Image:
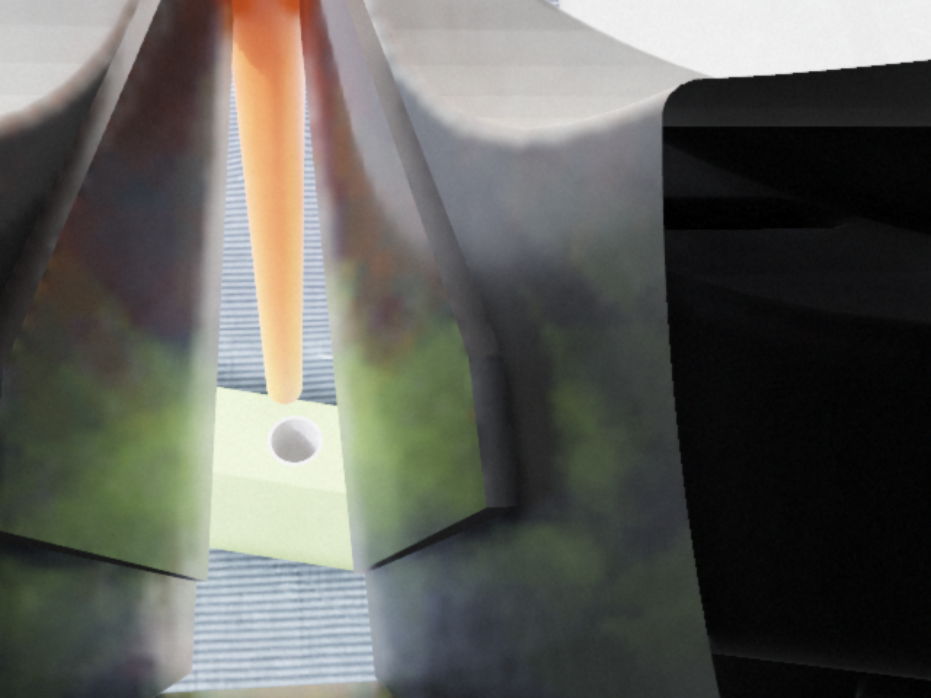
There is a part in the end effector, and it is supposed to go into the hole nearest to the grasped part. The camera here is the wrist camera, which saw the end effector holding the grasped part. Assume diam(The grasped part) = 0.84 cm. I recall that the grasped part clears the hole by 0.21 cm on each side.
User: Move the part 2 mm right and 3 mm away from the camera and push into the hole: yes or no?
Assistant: No. That move goes the wrong way. Swing the part's tail end 13° away from the camera, pivoting on its lower end. Shift the part 2 mm right and 3 mm towards the camera. Then slide it straight in.
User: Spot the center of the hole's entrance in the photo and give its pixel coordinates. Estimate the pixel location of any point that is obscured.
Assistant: (295, 440)
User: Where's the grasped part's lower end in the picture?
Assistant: (284, 388)
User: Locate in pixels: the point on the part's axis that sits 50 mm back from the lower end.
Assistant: (281, 318)
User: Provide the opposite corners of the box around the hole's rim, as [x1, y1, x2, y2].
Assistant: [271, 419, 319, 462]
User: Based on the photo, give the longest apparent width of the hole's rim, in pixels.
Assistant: 48 px
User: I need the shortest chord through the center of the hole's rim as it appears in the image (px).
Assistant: 43 px
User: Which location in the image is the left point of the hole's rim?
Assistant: (270, 442)
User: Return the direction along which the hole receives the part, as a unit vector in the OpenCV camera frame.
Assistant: [-0.06, 0.46, 0.89]
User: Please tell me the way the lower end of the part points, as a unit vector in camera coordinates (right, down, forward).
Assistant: [-0.10, 0.26, 0.96]
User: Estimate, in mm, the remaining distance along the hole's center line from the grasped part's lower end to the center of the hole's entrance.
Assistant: 24 mm
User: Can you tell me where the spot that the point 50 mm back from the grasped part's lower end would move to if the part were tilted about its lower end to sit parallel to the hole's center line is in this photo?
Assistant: (274, 268)
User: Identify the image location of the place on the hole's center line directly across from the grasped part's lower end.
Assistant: (291, 397)
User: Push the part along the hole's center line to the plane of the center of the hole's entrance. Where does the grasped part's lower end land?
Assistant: (288, 431)
